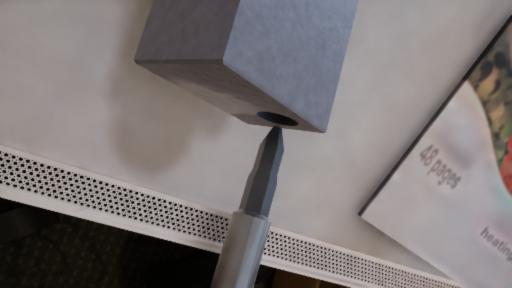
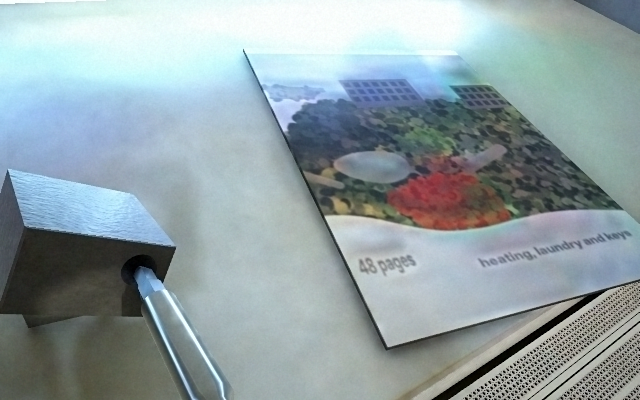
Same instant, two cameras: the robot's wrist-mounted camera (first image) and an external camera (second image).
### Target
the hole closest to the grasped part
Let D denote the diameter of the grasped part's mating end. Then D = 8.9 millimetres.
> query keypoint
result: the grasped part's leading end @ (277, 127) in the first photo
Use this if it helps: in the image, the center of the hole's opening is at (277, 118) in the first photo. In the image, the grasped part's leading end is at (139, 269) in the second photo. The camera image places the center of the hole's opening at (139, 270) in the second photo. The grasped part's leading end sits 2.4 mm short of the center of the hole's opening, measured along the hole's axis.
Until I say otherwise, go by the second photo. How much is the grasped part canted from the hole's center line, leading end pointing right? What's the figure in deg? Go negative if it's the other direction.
2
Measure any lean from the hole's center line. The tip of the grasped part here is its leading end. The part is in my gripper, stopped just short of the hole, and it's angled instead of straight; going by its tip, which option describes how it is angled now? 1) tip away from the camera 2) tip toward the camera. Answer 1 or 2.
1
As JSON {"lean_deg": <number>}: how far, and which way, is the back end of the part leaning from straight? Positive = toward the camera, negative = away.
{"lean_deg": 5}
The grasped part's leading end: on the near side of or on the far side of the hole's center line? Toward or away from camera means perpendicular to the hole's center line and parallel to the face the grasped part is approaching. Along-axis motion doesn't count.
Near side
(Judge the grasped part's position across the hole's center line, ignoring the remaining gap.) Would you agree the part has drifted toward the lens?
Yes
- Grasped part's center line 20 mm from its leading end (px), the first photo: (253, 210)
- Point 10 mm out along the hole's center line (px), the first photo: (266, 158)
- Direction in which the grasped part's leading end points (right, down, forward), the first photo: [0.28, -0.93, 0.23]
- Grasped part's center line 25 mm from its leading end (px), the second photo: (162, 312)
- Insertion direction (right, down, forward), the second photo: [-0.59, -0.36, 0.72]
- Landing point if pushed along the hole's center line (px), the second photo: (137, 265)
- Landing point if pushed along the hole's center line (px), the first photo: (280, 117)
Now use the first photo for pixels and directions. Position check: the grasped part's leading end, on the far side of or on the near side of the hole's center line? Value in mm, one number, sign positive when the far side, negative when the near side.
-2
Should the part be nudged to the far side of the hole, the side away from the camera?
Yes
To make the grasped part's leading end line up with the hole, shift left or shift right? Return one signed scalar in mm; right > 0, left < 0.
-1
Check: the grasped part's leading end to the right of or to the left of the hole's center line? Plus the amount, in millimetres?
1 mm right
